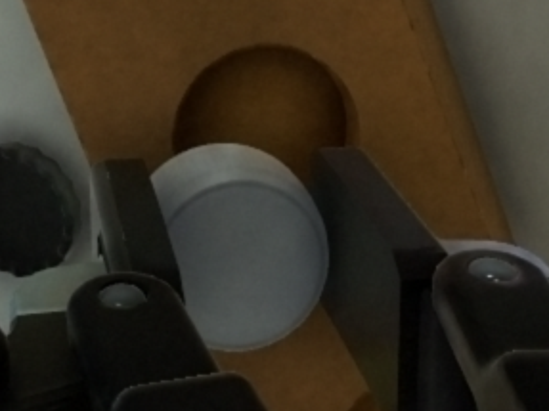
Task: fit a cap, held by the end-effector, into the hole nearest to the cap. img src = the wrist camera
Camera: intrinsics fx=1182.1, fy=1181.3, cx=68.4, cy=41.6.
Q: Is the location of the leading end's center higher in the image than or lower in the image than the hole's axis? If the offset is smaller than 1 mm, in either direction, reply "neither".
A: lower

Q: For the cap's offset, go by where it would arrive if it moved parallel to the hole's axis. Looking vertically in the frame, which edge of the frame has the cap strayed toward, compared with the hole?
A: The bottom edge

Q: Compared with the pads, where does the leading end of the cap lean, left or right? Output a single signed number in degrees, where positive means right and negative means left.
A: 0

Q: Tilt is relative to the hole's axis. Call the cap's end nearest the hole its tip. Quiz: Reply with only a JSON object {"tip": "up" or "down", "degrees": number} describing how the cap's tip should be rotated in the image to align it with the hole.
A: {"tip": "down", "degrees": 3}

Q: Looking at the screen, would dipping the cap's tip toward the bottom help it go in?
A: Yes
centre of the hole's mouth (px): (266, 137)
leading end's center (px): (220, 235)
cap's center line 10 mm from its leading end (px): (234, 258)
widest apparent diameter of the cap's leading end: 191 px
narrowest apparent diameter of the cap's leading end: 180 px
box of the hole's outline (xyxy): [172, 44, 360, 229]
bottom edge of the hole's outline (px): (265, 230)
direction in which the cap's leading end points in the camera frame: [-0.07, -0.16, 0.98]
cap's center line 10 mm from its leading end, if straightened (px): (232, 255)
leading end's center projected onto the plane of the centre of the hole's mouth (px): (204, 209)
